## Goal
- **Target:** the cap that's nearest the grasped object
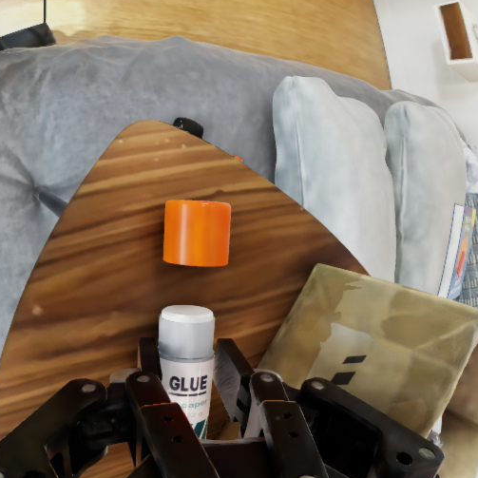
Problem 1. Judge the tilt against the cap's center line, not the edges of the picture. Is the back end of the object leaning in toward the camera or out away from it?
toward

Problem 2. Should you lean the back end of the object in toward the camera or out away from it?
away

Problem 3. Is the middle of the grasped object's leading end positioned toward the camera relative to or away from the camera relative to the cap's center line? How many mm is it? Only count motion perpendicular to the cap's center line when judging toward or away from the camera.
Unclear from this view: somewhere between 10.0 mm toward and 5.0 mm away. I'd look again from closer, or from another side.

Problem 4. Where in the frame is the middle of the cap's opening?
(195, 261)

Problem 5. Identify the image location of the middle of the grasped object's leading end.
(187, 309)

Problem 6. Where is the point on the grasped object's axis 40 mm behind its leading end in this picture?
(182, 393)

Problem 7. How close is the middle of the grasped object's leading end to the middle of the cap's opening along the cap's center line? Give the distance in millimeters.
21.2 mm

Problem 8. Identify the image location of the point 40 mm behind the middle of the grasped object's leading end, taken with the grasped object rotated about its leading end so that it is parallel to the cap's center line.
(181, 391)

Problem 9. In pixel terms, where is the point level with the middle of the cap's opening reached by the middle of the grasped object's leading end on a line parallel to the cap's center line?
(190, 260)
